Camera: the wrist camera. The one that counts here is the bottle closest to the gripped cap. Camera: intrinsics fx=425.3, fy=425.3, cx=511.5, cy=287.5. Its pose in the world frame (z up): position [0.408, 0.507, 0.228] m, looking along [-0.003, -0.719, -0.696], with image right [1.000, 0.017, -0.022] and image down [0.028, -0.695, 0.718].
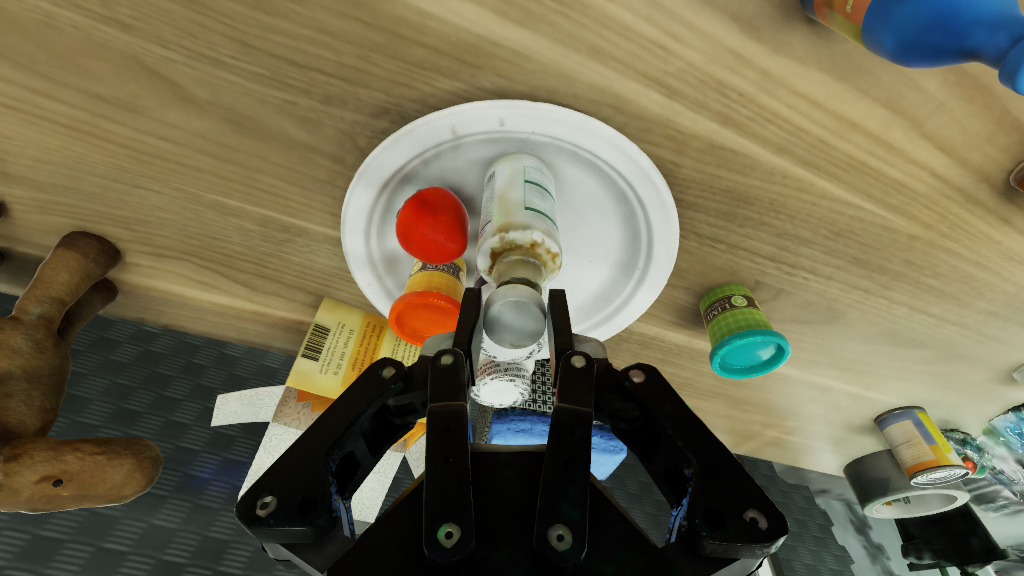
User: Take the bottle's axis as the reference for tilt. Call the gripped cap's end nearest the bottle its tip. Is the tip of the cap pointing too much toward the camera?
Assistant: No

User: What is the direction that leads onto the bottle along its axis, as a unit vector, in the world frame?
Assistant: [0.00, 0.00, -1.00]

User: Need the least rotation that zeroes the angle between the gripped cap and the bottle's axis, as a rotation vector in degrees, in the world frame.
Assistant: [13, 0, 0]

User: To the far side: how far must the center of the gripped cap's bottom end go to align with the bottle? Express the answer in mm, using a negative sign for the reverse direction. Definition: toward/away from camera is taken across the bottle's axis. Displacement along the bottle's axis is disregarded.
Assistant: 0

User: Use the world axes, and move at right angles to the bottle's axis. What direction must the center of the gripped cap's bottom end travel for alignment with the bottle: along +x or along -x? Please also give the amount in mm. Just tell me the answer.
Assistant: +x, 2 mm

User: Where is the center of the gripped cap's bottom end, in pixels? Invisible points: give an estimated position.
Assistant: (514, 309)

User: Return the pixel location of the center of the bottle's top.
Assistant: (518, 293)

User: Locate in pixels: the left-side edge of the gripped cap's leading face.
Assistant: (483, 309)

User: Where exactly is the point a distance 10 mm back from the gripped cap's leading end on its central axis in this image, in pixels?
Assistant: (514, 323)

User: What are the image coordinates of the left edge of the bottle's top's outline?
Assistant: (495, 292)

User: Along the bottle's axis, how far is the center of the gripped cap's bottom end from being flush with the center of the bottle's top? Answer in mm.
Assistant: 10 mm

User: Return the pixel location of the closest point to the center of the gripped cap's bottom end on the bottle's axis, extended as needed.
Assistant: (518, 310)

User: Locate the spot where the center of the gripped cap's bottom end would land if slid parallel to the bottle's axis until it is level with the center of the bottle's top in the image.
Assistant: (515, 292)
